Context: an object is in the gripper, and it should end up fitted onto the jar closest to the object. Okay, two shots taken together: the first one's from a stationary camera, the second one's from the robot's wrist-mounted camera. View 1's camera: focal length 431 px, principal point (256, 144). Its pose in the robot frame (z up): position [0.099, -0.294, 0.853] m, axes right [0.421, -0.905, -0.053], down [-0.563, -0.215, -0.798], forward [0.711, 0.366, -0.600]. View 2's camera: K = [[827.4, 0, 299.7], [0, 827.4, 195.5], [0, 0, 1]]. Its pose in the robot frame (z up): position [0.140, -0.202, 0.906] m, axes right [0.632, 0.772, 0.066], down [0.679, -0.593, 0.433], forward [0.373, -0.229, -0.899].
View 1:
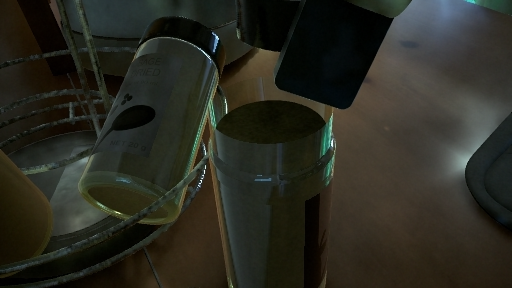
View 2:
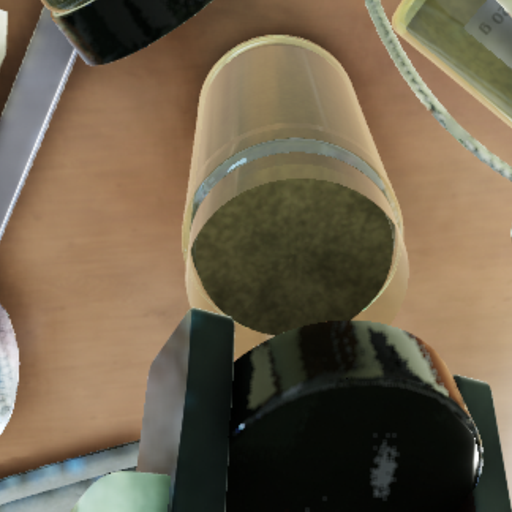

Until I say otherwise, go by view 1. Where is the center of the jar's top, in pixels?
(270, 129)
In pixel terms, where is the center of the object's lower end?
(308, 31)
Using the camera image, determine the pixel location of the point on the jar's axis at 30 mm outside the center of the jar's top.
(267, 44)
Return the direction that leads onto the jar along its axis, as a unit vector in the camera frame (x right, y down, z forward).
[0.05, 0.80, 0.60]
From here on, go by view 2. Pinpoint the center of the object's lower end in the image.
(327, 425)
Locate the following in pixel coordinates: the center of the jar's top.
(295, 254)
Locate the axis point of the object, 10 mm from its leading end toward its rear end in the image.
(340, 472)
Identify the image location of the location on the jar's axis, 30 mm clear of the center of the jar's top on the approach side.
(306, 351)
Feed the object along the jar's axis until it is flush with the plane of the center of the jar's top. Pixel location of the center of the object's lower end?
(313, 324)
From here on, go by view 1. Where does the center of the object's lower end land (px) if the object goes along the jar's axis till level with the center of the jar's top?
(306, 111)
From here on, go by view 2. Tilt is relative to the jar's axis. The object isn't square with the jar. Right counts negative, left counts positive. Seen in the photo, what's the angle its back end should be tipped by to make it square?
5.8°
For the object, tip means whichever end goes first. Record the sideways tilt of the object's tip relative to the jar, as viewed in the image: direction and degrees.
Left, 5.8°
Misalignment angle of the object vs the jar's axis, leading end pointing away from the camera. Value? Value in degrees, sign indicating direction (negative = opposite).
-4.7
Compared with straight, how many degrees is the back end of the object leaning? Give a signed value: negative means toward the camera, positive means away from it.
+4.7°
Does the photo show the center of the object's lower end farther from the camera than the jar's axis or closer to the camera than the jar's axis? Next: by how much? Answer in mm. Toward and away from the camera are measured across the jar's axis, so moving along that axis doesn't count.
16.2 mm farther
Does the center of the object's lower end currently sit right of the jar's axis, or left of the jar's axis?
right
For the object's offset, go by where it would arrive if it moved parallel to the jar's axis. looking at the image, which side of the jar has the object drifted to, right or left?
right
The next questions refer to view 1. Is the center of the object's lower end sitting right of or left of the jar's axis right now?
right
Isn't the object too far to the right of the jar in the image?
Yes
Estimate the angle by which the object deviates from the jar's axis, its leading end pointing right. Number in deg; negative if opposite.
-0.4
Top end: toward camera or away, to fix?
toward
